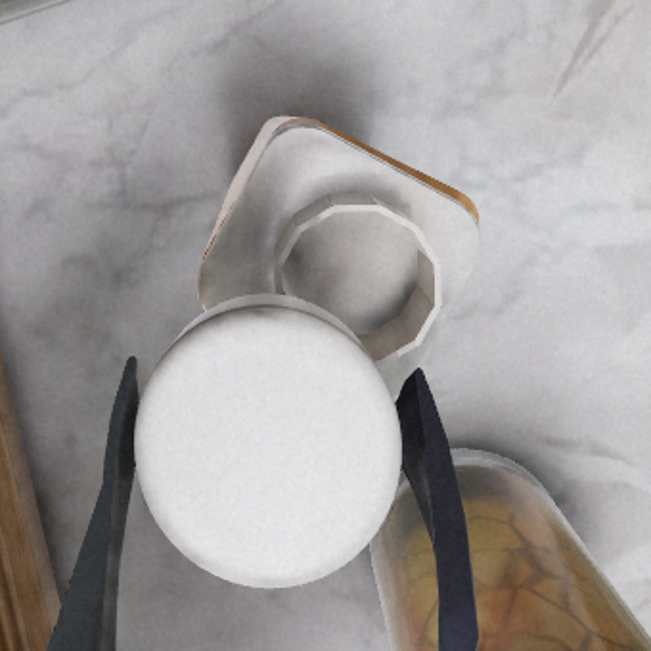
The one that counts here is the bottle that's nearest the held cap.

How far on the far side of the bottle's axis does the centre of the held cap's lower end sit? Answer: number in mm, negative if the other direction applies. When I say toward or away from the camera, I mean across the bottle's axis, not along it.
9.9
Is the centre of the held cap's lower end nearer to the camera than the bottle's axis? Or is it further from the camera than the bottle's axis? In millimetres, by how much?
Further, 9.9 mm
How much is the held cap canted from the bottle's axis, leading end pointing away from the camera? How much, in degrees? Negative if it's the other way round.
9
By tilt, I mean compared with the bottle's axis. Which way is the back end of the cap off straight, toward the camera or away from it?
Toward the camera, by 9°.
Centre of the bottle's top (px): (358, 286)
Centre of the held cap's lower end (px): (267, 412)
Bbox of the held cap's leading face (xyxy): [153, 293, 384, 536]
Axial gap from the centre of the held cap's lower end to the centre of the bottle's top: 30.8 mm
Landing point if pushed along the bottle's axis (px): (265, 351)
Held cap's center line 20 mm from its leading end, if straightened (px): (269, 471)
